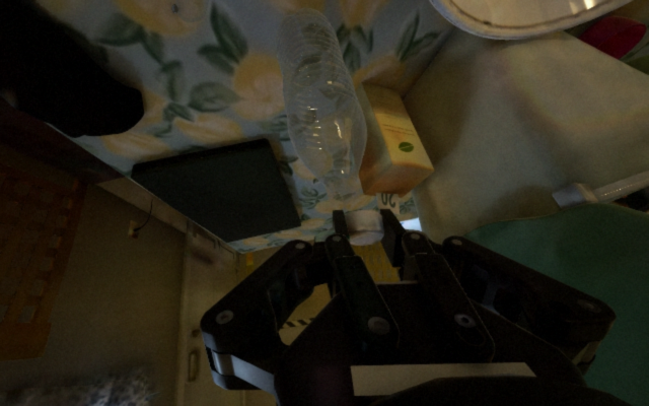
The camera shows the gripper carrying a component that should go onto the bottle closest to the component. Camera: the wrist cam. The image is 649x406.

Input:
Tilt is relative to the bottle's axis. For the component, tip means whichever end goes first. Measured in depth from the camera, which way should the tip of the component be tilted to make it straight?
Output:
Toward the camera
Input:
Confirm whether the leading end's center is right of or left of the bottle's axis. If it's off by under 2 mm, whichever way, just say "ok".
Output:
Right
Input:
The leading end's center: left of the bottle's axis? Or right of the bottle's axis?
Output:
Right
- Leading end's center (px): (361, 219)
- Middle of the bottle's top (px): (344, 198)
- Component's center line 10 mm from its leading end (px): (362, 232)
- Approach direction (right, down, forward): [-0.18, -0.88, 0.45]
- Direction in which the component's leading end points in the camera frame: [-0.03, -0.87, 0.50]
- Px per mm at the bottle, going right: 1.4
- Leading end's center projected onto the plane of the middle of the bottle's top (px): (355, 195)
